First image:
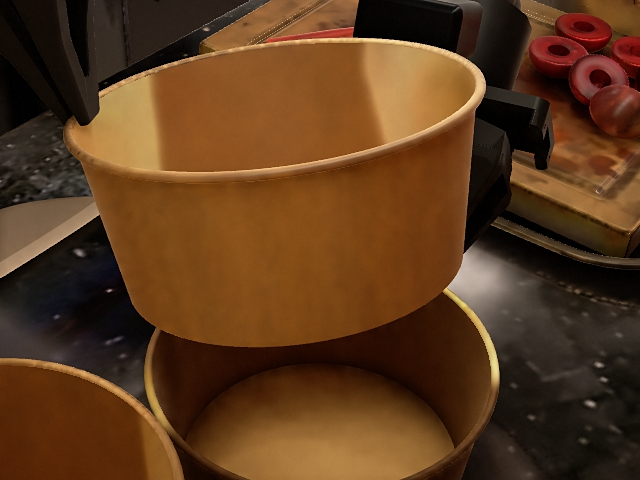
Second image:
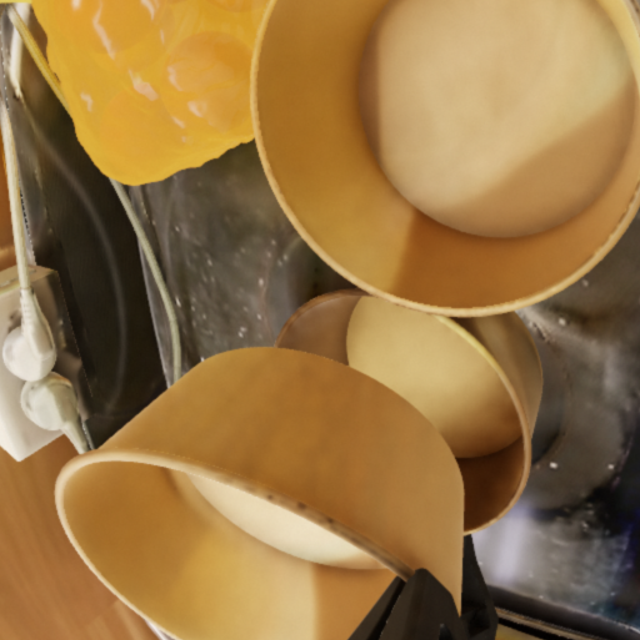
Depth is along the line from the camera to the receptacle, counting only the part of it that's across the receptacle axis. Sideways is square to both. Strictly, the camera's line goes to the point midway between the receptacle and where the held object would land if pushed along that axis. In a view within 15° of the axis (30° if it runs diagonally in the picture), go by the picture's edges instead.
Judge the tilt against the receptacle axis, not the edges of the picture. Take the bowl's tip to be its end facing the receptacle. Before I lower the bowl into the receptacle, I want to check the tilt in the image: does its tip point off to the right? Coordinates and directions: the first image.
Yes

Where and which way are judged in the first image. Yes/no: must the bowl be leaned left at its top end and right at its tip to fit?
no

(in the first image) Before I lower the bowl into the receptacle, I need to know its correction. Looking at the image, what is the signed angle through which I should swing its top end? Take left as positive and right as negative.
-8°

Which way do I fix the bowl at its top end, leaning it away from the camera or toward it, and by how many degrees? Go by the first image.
Toward the camera, 13°

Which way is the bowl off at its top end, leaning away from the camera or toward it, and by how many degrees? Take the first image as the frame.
Away from the camera, 13°

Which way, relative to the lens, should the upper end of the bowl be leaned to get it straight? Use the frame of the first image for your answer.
Toward the lens

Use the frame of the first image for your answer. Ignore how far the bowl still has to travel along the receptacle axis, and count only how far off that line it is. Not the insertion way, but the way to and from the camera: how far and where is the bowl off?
15 mm too close to the camera

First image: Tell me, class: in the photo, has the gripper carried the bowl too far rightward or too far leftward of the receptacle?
It has carried it too far leftward.

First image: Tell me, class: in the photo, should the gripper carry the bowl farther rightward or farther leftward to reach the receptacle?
It should carry it farther rightward.
